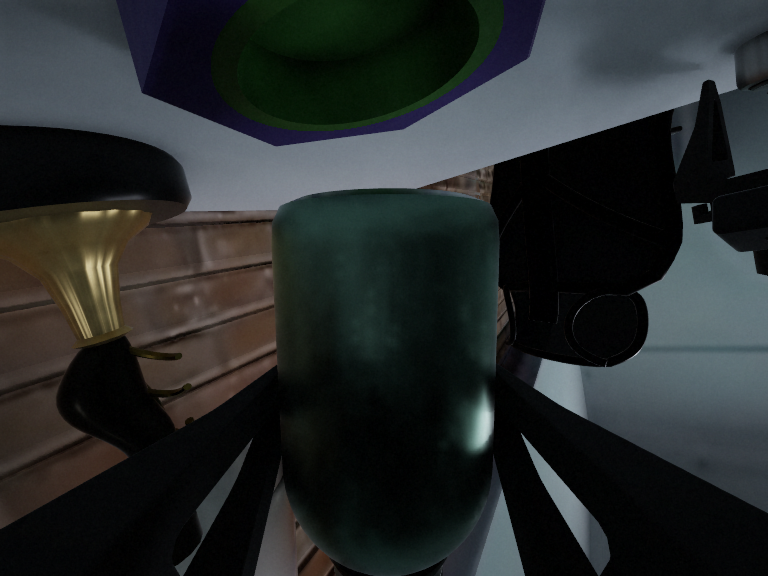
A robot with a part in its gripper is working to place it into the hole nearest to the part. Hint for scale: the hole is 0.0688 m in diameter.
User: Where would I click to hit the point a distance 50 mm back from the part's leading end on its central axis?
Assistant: (386, 364)
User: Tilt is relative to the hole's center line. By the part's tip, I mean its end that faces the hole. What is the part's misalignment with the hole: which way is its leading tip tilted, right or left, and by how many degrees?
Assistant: Right, 11 degrees
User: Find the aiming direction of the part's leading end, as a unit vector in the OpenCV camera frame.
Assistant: [-0.01, -0.99, -0.12]
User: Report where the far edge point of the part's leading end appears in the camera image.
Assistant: (387, 213)
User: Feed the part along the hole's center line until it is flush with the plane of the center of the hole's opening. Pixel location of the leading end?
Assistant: (357, 69)
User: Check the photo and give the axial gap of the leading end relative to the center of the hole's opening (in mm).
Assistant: 38.5 mm
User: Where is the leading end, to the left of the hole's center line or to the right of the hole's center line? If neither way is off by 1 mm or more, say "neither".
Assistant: neither
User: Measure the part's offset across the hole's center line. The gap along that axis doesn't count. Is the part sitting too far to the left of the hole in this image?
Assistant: Yes
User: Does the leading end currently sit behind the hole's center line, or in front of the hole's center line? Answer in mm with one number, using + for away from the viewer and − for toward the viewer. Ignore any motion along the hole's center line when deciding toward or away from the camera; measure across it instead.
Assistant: -3.1
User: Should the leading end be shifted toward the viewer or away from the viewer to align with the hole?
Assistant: Away
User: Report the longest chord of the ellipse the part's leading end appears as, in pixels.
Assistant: 203 px
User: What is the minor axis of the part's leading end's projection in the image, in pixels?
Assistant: 28 px
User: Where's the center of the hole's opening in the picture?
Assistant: (360, 74)
